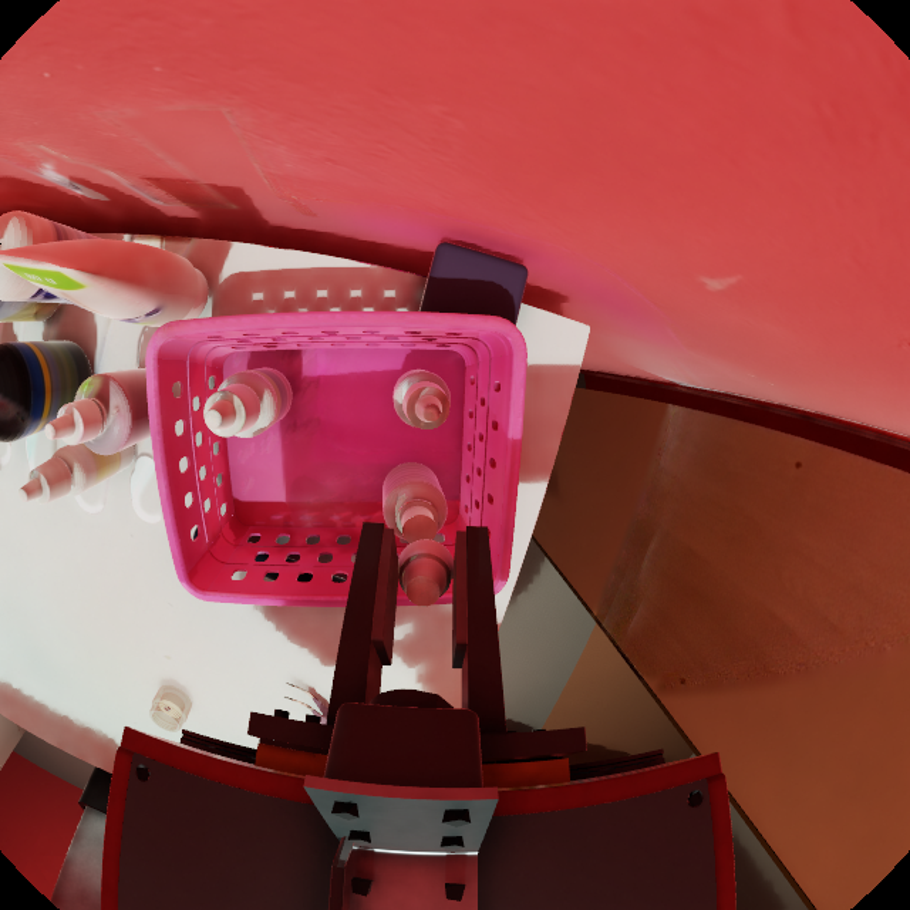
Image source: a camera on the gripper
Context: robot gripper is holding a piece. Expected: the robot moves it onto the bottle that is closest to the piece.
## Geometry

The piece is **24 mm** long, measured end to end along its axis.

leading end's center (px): [426, 565]
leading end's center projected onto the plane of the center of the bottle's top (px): [418, 530]
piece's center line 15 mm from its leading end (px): [424, 581]
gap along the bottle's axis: 30 mm
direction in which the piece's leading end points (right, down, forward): [-0.03, -0.07, 1.00]
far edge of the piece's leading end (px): [430, 591]
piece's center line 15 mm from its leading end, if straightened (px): [430, 588]
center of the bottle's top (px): [419, 530]
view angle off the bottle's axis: 25.5°
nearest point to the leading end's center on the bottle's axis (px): [427, 566]
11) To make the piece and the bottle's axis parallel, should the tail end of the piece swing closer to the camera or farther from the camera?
farther
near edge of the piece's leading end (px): [421, 539]
